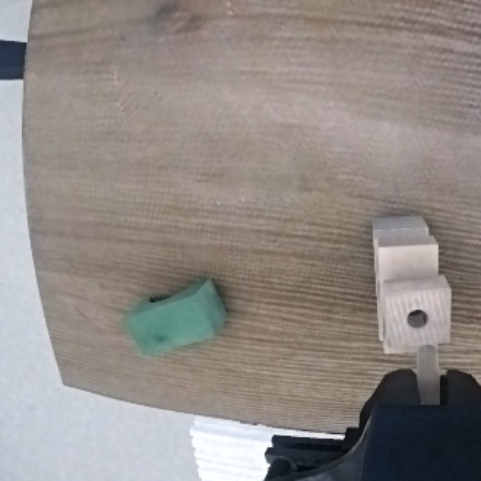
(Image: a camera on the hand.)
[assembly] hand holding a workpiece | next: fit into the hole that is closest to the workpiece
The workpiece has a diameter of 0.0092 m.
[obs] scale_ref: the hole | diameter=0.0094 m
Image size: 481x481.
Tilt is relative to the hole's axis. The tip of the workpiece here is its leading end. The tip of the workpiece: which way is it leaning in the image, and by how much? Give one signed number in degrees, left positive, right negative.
-7°

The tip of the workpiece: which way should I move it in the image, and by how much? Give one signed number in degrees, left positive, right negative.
7°

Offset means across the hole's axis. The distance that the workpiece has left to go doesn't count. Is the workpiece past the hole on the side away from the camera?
Yes

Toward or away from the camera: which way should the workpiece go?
Toward the camera
